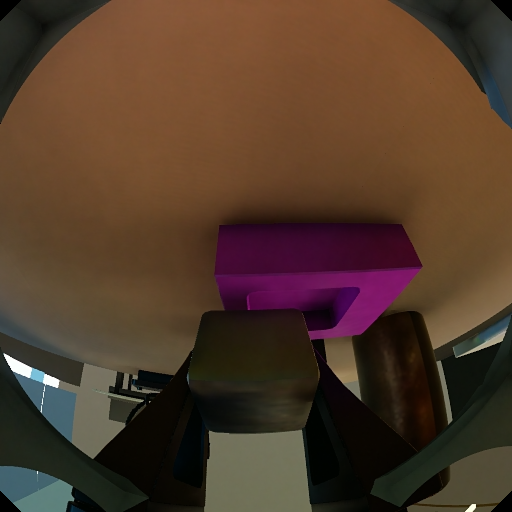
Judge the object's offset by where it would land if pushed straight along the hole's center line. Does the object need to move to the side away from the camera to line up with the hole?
No
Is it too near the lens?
No
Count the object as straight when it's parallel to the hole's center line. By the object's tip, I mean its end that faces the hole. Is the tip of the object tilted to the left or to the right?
The tip is tilted to the left.
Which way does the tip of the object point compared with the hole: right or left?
Left
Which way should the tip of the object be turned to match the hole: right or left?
Right
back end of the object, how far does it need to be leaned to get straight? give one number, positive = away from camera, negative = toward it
+27°
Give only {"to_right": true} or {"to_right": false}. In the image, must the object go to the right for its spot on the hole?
{"to_right": true}
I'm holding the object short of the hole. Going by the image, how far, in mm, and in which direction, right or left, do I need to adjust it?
21 mm, right
